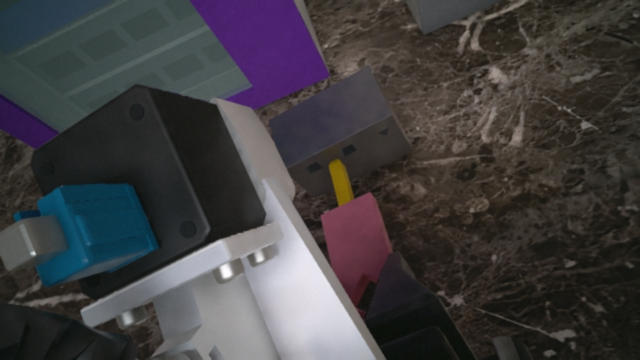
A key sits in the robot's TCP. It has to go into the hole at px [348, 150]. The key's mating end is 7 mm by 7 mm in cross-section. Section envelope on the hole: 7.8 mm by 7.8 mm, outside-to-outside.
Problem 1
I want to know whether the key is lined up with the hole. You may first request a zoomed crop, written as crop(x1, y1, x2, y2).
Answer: crop(270, 130, 370, 230)
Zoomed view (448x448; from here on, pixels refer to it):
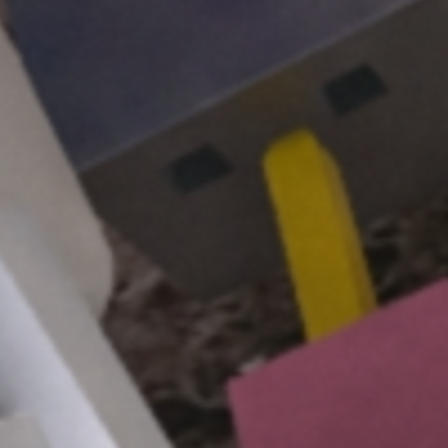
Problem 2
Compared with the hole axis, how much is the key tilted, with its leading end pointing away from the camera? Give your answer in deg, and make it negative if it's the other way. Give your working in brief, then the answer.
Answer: If it were straight, the key would be seen about 57° from end-on
It's seen about 48° from end-on
Its tail end leans 57 - 48 = 9° closer to the camera, so its leading end points farther from the camera
Answer: 9
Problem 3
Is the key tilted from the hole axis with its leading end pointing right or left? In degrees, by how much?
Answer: Right, 3°
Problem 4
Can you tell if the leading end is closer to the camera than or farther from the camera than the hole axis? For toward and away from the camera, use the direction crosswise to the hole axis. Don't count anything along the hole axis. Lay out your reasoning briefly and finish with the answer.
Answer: Leading end at [295, 145], hole at [350, 91]
Gap along the axis ≈ 3.7 mm
Pushed straight in, it lands at [287, 121]
Its miss has a component of 6.8 px farther from the camera
Scale that way ≈ 4.53 px/mm
Offset = 6.8 / 4.53 = 1.5 mm
Answer: Farther
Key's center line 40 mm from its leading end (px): [367, 410]
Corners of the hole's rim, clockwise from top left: [309, 91], [367, 62], [390, 91], [334, 119]
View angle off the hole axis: 56°
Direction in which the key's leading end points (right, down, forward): [-0.17, -0.74, 0.65]
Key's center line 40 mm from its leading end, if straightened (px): [395, 432]
